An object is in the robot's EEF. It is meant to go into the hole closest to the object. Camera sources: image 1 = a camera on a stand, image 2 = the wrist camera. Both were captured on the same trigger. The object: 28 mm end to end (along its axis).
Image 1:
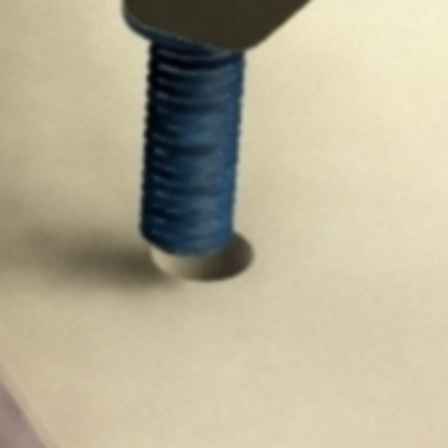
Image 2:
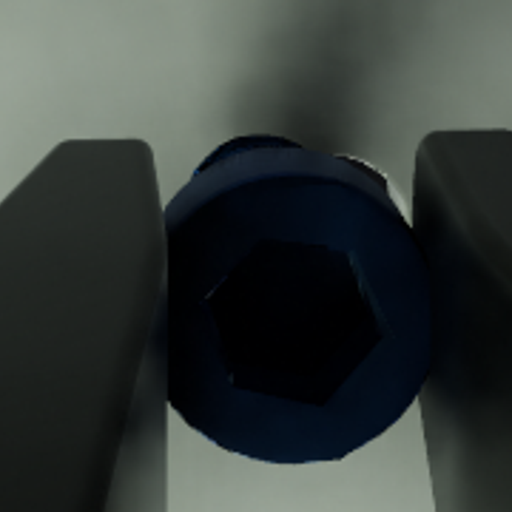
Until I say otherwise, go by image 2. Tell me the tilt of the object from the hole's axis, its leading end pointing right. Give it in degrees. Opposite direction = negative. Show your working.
Leading end at (258, 207)
20 mm back along its center line: (280, 281)
If it were straight, that would be at (272, 273)
The difference has a component of 7.9 px right
At about 21.98 px/mm, that's 7.9 / 21.98 = 0.4 mm
Its back end leans asin(0.4 / 20) = 1° that way, so its leading end points left
Final answer: -1
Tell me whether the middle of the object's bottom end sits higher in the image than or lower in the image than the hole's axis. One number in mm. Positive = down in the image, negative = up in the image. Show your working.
Leading end at (258, 207), hole at (328, 235)
Gap along the axis ≈ 4.6 mm
Pushed straight in, it lands at (256, 195)
Its miss has a component of 40.0 px up in the image
Scale that way ≈ 17.86 px/mm
Offset = 40.0 / 17.86 = 2.2 mm
Final answer: -2.2
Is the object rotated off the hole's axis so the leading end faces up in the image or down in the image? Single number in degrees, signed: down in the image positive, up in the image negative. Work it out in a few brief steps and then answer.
Leading end at (258, 207)
20 mm back along its center line: (280, 281)
If it were straight, that would be at (272, 273)
The difference has a component of 8.0 px down in the image
At about 21.7 px/mm, that's 8.0 / 21.7 = 0.4 mm
Its back end leans asin(0.4 / 20) = 1° that way, so its leading end points up in the image
Final answer: -1
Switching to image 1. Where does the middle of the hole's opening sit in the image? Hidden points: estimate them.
(202, 251)
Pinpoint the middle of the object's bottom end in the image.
(185, 233)
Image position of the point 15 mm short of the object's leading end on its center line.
(195, 78)
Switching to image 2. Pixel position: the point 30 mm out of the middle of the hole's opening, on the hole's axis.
(368, 347)
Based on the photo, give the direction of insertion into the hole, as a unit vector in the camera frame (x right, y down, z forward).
[0.05, -0.07, 1.00]
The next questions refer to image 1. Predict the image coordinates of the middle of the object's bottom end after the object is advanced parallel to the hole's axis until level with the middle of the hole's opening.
(183, 278)
